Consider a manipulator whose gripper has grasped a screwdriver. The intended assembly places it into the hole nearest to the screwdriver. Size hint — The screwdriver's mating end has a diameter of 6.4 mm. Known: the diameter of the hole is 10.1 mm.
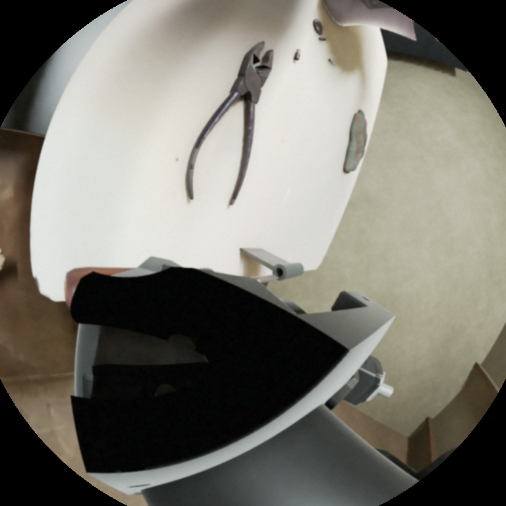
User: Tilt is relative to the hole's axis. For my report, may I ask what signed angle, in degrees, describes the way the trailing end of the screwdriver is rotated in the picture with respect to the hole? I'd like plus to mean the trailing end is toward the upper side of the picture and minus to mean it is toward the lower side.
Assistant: +3°

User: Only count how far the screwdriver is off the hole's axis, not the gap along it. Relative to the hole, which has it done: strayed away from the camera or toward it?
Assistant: away

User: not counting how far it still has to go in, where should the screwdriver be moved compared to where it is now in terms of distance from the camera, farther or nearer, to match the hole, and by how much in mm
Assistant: nearer, 2.4 mm

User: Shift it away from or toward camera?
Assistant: Toward

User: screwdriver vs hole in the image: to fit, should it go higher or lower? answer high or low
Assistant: high

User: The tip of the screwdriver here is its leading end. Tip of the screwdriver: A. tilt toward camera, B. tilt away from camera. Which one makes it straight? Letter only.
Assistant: A

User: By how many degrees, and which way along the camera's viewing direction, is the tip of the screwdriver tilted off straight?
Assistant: 2° away from the camera

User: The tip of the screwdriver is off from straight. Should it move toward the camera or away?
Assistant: toward
